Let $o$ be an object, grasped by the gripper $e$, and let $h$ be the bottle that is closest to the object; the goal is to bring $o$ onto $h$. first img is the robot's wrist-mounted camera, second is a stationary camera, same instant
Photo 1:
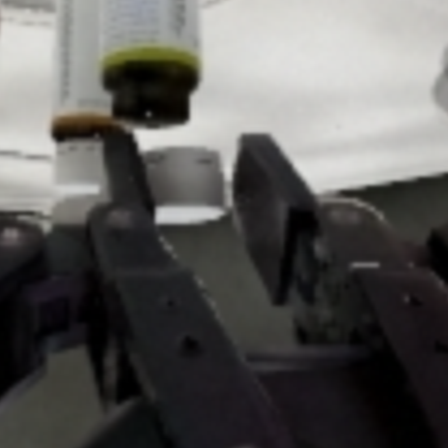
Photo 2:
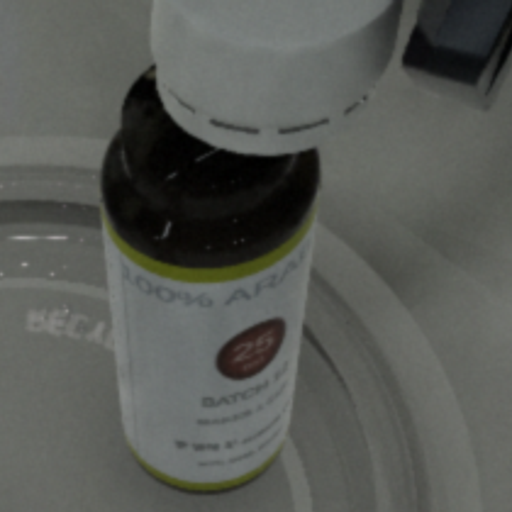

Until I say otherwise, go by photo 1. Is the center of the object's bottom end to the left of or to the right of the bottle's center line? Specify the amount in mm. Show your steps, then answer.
Leading end at (176, 158), bottle at (150, 119)
Gap along the axis ≈ 8.9 mm
Pushed straight on, it lands at (175, 121)
Its miss has a component of 25.8 px to the right
Scale that way ≈ 4.27 px/mm
Offset = 25.8 / 4.27 = 6.0 mm
So: right, 6.0 mm

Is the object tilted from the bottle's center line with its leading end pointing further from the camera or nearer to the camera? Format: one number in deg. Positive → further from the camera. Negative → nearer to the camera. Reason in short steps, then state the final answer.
If it were straight, the object would be seen about 78° from end-on
It's seen about 75° from end-on
Its rear end leans 78 - 75 = 3° nearer to the camera, so its leading end points further from the camera
So: 3

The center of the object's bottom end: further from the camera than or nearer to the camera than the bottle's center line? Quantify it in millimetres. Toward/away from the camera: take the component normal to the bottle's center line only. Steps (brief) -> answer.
Photo 1: leading end at (176, 158), bottle at (150, 119)
Photo 2: leading end at (265, 74), bottle at (209, 111)
Let g be the gap along the axis, d the offset away from photo 1's camera, and s the offset to the right in photo 1
s ≈ 6.0 mm
In photo 1 it looks 9.1 mm out along the axis: 0.97 g + 0.26 d = 9.1
In photo 2 it looks 3.2 mm out along the axis: 0.66 g - 0.71 d - 0.23 s = 3.2
Solving: g = 8.9 mm, d = 1.8 mm
So: further, 1.8 mm

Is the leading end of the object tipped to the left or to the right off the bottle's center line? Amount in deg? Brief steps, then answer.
Leading end at (176, 158)
10 mm back along its center line: (178, 200)
If it were straight, that would be at (176, 200)
The difference has a component of 1.8 px to the right
At about 4.4 px/mm, that's 1.8 / 4.4 = 0.4 mm
Its rear end leans asin(0.4 / 10) = 2° that way, so its leading end points to the left
So: left, 2°
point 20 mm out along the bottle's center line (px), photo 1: (149, 203)
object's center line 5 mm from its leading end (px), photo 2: (270, 34)
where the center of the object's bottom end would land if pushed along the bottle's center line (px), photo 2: (260, 137)
